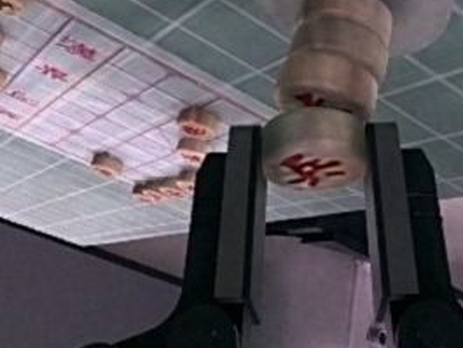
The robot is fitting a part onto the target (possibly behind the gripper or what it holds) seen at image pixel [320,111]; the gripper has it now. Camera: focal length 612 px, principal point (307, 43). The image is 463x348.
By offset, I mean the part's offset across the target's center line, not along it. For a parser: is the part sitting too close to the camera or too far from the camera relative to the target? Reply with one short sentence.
It is too close to the camera.
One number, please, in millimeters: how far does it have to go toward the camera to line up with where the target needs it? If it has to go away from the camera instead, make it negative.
-2 mm
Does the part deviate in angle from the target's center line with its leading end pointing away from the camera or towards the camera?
away
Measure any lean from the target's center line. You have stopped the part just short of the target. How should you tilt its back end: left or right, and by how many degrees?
Left, 14°
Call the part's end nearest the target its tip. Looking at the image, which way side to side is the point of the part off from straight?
Left
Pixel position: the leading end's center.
(313, 132)
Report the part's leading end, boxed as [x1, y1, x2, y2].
[260, 104, 366, 156]
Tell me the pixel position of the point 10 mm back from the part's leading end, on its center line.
(314, 171)
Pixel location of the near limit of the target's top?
(326, 88)
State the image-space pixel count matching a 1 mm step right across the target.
4.1
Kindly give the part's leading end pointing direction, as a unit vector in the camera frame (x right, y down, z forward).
[-0.01, -0.80, 0.60]
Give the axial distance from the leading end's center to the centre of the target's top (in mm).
7 mm
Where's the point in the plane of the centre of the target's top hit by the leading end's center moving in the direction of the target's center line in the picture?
(320, 106)
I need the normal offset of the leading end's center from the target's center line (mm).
2 mm
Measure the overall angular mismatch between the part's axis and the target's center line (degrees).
15°
